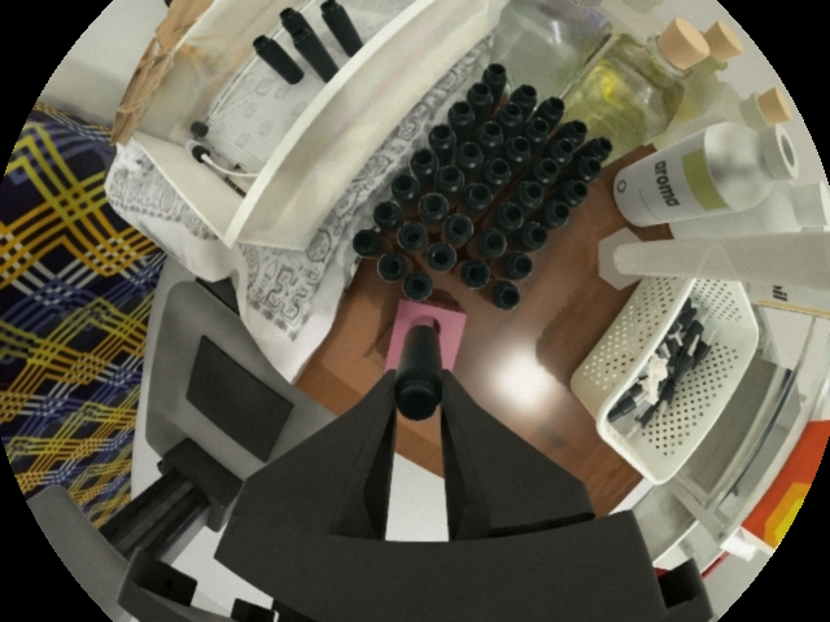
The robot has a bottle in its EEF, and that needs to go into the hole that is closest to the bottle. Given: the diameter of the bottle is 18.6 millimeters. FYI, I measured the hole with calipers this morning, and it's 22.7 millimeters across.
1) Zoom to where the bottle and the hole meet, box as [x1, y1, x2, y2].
[340, 280, 470, 410]
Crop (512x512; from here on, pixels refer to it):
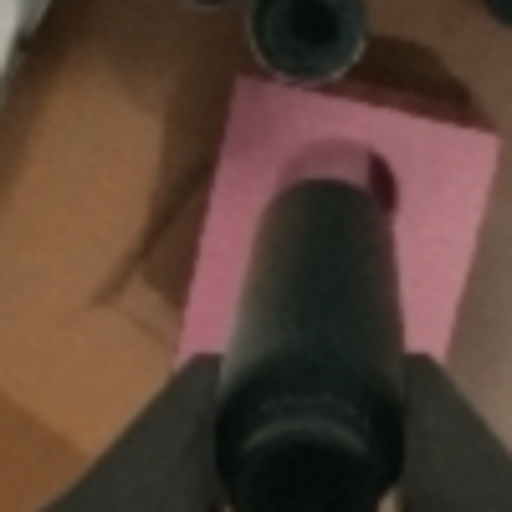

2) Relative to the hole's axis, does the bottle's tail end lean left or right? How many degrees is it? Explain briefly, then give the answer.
Leading end at (324, 243)
50 mm back along its center line: (310, 421)
If it were straight, that would be at (301, 372)
The difference has a component of 8.6 px right
At about 10.92 px/mm, that's 8.6 / 10.92 = 0.8 mm
Its tail end leans asin(0.8 / 50) = 1° that way, so its leading end points left
Answer: Right, 1°

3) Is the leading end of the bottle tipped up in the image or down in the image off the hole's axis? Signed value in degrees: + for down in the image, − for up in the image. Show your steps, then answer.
Leading end at (324, 243)
50 mm back along its center line: (310, 421)
If it were straight, that would be at (301, 372)
The difference has a component of 49.9 px down in the image
At about 10.11 px/mm, that's 49.9 / 10.11 = 4.9 mm
Its tail end leans asin(4.9 / 50) = 6° that way, so its leading end points up in the image
Answer: -6

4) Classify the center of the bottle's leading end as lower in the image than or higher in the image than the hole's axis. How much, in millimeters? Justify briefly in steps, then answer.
Leading end at (324, 243), hole at (334, 200)
Gap along the axis ≈ 52.8 mm
Pushed straight in, it lands at (336, 173)
Its miss has a component of 27.3 px up in the image
Scale that way ≈ 5.57 px/mm
Offset = 27.3 / 5.57 = 4.9 mm
Answer: Higher, 4.9 mm

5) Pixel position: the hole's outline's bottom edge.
(334, 263)

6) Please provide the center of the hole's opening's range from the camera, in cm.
20.8 cm

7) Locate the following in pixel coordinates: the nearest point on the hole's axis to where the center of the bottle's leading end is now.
(321, 279)
